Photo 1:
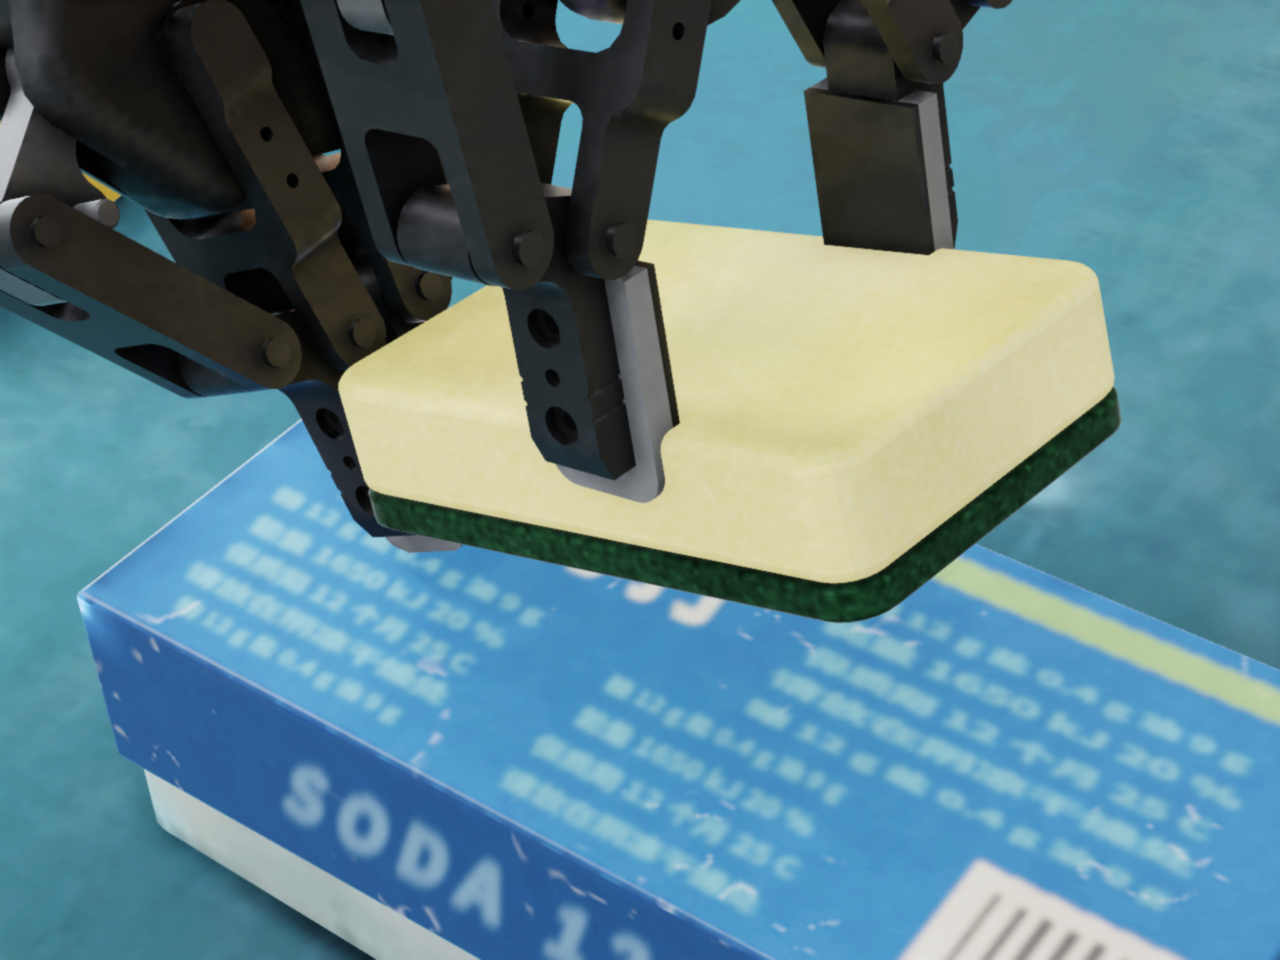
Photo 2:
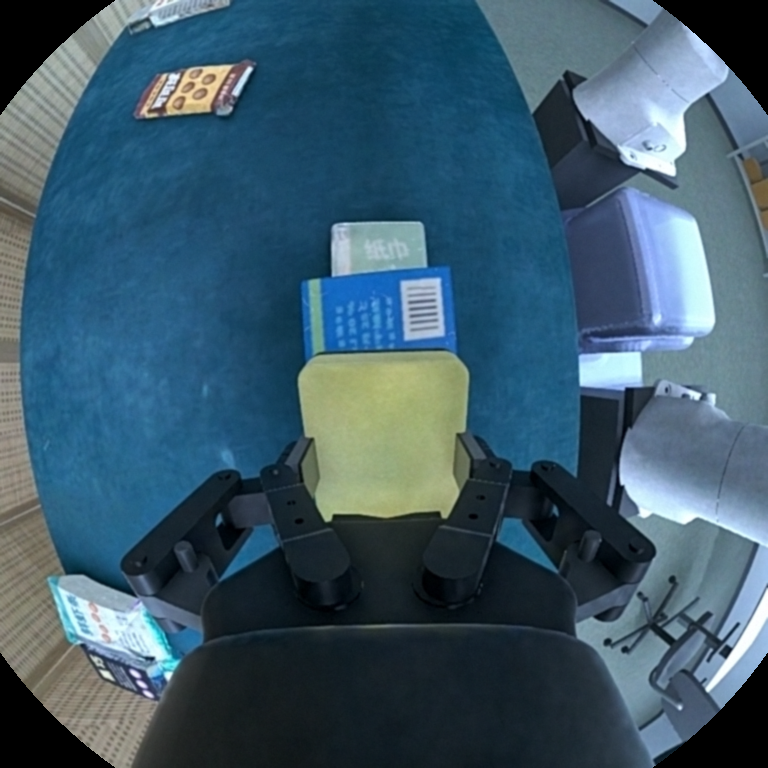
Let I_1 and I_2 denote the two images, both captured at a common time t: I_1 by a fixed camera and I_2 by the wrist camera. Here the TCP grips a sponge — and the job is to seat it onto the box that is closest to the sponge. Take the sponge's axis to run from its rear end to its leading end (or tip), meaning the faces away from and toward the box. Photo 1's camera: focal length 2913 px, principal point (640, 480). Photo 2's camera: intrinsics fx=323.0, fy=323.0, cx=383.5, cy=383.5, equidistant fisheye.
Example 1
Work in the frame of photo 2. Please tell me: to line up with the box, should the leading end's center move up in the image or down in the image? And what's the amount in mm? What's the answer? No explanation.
up, 0.1 mm
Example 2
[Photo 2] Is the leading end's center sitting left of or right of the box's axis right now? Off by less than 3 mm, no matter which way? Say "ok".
left
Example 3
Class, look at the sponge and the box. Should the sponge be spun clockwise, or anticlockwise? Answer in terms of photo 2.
anticlockwise
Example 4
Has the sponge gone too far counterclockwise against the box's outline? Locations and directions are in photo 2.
No
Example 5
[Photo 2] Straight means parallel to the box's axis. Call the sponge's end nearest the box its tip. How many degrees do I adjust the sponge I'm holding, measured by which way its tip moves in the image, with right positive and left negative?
-5°
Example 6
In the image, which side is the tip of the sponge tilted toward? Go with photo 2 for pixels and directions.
Right
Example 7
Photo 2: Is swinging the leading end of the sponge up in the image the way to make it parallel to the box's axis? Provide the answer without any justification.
no
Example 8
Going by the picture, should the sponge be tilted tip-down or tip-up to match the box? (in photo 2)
tip-down
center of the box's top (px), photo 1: (724, 663)
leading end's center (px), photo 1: (737, 471)
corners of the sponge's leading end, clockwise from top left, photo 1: (357, 524), (636, 345), (1141, 414), (866, 633)
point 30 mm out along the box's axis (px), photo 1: (714, 530)
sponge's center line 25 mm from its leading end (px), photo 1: (706, 333)
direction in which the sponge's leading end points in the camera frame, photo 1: [0.22, 0.89, 0.41]
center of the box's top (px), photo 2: (389, 434)
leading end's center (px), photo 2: (385, 448)
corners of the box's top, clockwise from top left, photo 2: (300, 273), (450, 266), (463, 561), (333, 578)
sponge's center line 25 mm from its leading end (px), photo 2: (386, 474)
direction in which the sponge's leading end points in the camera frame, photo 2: [-0.01, -0.32, 0.95]
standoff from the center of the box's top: 38.3 mm
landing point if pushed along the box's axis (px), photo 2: (379, 434)
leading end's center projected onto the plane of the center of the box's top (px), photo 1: (748, 643)
